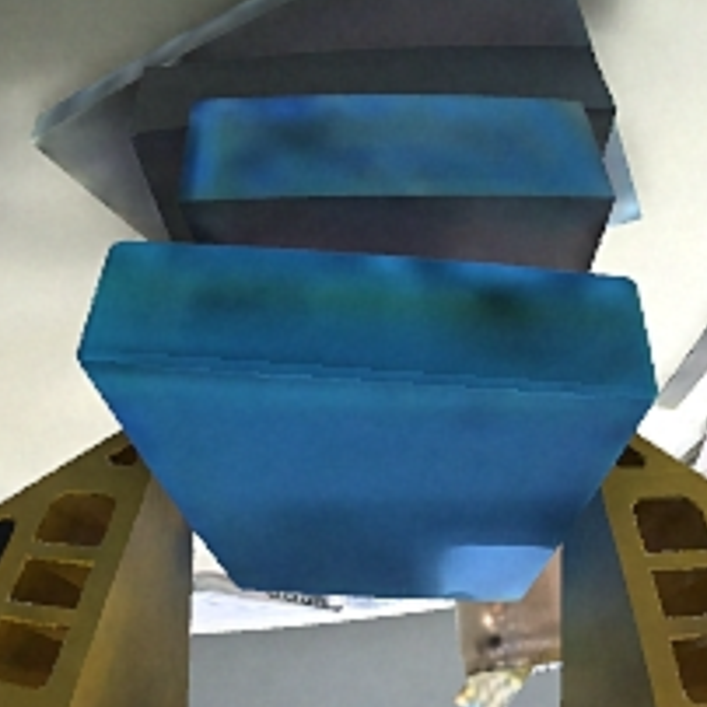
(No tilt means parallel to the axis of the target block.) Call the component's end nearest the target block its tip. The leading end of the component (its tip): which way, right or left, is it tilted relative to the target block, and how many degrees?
Right, 5°
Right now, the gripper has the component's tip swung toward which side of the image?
Right
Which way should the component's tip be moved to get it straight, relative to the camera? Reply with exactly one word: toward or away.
toward
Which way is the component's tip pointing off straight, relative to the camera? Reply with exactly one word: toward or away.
away
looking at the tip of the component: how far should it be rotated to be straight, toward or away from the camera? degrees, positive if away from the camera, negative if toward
-4°
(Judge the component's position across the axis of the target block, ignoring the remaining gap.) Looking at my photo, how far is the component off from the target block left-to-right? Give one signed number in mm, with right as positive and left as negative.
-6.7 mm
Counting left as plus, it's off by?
6.7 mm
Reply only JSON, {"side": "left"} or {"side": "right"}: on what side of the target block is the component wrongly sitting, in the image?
{"side": "left"}
